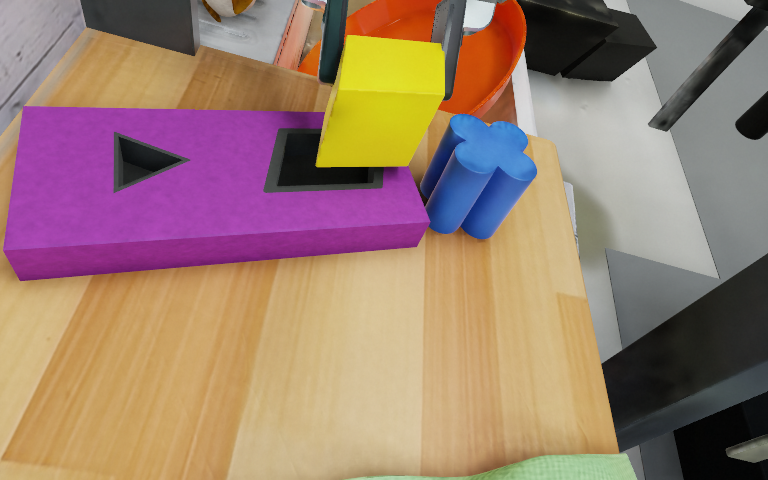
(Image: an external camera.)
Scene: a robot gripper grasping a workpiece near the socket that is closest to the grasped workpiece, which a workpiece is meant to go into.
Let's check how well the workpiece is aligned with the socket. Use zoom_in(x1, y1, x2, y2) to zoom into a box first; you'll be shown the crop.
zoom_in(230, 0, 520, 290)
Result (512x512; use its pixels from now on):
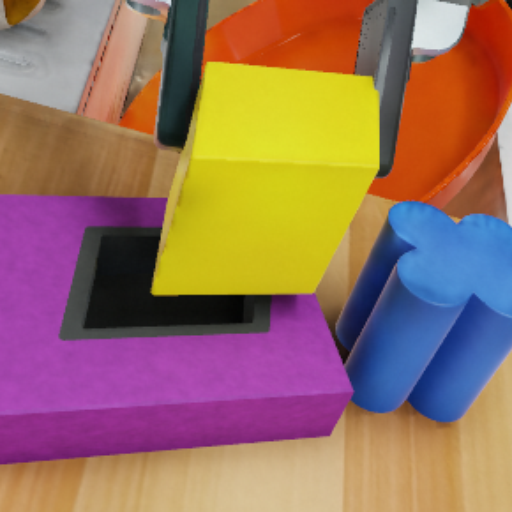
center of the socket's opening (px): (176, 279)
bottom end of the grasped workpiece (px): (239, 249)
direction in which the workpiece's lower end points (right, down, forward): [-0.29, 0.52, 0.80]
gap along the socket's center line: 8 mm
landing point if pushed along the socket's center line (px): (231, 274)
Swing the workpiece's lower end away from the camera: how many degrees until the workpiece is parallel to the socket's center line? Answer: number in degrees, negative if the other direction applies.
-3
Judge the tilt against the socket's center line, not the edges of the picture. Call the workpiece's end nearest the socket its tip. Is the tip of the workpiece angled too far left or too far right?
Too far left
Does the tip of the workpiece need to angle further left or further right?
Further right
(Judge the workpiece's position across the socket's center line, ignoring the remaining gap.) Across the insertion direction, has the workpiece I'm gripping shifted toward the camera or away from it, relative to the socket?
It has shifted away from the camera.
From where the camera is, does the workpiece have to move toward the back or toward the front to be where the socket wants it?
front
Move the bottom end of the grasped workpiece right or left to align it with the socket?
left
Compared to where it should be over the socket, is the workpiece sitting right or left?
right
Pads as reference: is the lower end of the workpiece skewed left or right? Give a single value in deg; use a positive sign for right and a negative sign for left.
-5
